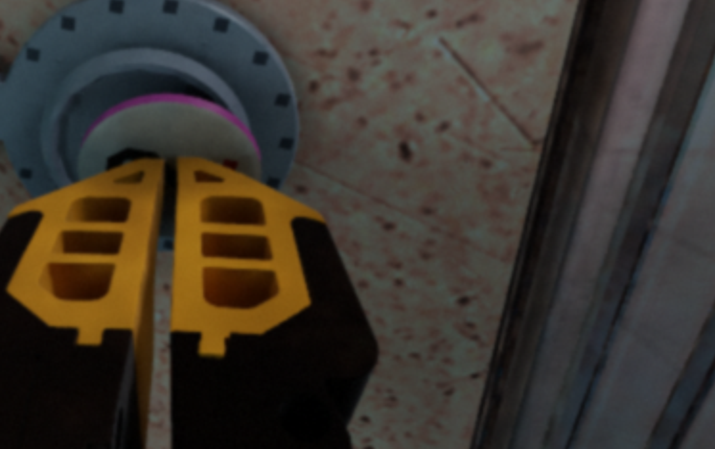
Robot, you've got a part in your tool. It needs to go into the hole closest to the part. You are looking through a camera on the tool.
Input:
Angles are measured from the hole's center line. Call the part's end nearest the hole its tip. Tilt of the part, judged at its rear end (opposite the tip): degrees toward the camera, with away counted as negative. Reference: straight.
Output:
-9°
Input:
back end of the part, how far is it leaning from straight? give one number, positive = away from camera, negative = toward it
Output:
+9°
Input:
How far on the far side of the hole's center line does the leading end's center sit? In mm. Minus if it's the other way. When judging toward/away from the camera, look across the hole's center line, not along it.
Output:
-3
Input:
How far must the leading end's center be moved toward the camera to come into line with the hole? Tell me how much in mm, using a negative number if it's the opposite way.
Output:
-3
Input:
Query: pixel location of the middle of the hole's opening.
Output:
x=142, y=156
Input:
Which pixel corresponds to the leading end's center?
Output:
x=169, y=166
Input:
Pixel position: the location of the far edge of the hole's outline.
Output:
x=133, y=227
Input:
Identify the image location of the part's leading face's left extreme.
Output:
x=79, y=154
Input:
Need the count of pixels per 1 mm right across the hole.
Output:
4.3
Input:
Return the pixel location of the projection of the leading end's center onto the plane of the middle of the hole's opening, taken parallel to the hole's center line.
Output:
x=171, y=150
